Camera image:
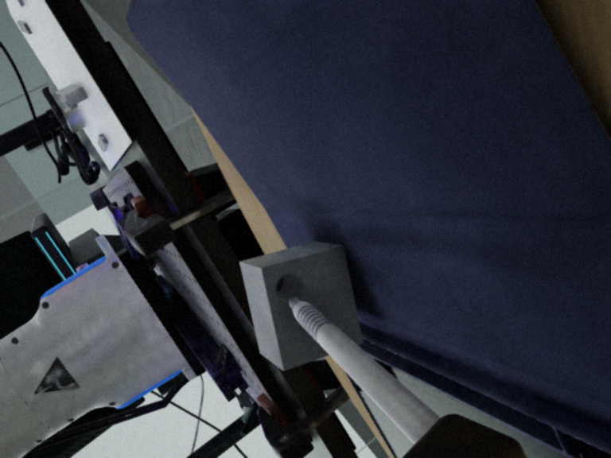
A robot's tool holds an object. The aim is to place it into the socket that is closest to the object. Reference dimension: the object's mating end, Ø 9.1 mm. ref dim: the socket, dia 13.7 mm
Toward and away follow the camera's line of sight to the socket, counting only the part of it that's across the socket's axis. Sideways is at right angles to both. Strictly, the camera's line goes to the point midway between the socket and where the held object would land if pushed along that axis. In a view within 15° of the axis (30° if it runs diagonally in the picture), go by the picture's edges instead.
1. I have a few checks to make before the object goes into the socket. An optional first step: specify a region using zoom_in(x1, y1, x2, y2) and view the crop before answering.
zoom_in(230, 240, 330, 340)
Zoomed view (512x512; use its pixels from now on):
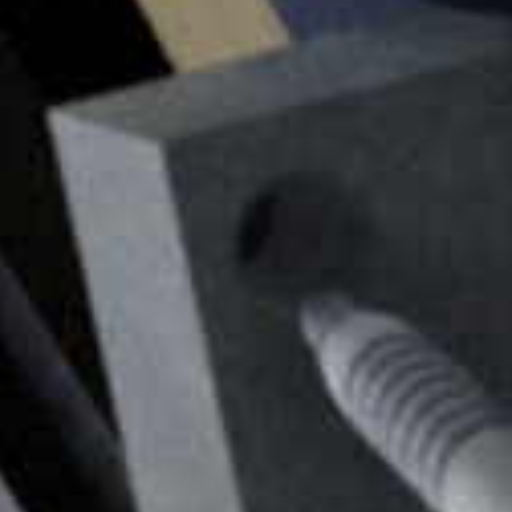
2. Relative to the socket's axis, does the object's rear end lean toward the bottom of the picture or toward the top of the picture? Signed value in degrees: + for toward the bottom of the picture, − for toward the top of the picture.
7
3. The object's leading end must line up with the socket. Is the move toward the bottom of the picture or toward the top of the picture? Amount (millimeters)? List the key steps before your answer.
Leading end at x=321, y=313, socket at x=307, y=244
Gap along the axis ≈ 7.6 mm
Pushed straight in, it lands at x=290, y=301
Its miss has a component of 59.2 px toward the bottom of the picture
Scale that way ≈ 11.21 px/mm
Offset = 59.2 / 11.21 = 5.3 mm
Answer: Up, 5.3 mm
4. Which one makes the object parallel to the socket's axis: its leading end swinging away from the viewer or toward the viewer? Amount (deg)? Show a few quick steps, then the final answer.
Leading end at x=321, y=313
30 mm back along its center line: x=418, y=407
If it were straight, that would be at x=458, y=370
The difference has a component of 22.9 px toward the viewer
At about 11.65 px/mm, that's 22.9 / 11.65 = 2.0 mm
Its rear end leans asin(2.0 / 30) = 4° that way, so its leading end points away from the viewer
Answer: Toward, 4°
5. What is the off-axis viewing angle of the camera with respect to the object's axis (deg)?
20°
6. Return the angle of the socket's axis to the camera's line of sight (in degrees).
22°
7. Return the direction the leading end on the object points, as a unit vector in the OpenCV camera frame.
[-0.27, -0.12, 0.95]
